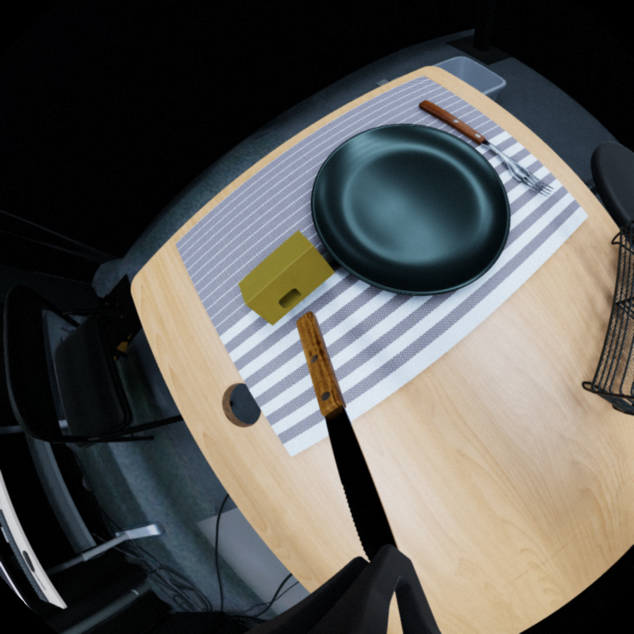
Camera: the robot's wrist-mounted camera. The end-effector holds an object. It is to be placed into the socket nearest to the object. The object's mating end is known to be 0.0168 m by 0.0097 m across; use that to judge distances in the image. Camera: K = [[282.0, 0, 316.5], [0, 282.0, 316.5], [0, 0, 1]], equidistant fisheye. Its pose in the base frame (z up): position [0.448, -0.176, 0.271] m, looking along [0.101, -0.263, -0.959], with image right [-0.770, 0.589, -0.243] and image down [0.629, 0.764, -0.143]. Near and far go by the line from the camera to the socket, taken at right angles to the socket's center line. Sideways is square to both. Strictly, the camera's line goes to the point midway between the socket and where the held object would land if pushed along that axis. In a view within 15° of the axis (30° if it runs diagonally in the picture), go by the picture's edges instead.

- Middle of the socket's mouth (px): (289, 298)
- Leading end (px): (305, 318)
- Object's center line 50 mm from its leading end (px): (317, 356)
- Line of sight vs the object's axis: 32.3°
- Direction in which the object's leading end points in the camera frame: [-0.19, -0.51, 0.84]
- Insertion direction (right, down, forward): [-0.38, -0.59, 0.71]
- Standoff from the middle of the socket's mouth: 22 mm
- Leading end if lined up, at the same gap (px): (298, 313)

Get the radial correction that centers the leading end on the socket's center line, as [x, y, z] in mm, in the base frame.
[1.0, -4.6, 7.8]

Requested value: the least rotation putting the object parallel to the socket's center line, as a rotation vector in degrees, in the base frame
[-13, -2, 4]

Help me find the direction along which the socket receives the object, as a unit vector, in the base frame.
[0.00, -0.86, -0.51]

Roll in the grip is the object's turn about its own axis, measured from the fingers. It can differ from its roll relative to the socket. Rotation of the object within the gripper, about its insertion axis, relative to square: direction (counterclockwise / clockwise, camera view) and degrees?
clockwise, 6.6°

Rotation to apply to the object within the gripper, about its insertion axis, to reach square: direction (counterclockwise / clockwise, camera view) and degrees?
counterclockwise, 6.6°

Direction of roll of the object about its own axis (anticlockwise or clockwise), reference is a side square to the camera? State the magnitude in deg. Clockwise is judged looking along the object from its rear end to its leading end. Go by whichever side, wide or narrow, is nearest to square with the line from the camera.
Anticlockwise, 25.2°

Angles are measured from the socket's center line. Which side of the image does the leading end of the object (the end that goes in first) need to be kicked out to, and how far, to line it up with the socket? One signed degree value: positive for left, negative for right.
7.3°

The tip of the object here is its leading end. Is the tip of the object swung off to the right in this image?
Yes.

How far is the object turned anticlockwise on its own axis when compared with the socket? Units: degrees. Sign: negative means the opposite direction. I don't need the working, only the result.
+2.2

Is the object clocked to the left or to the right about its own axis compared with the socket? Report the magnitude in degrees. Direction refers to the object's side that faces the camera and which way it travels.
Left, 2.2°

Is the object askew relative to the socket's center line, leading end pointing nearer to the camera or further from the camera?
Further

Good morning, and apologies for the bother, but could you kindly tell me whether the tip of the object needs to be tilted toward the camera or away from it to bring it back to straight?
Toward

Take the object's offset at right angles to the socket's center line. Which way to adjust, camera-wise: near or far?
Near.
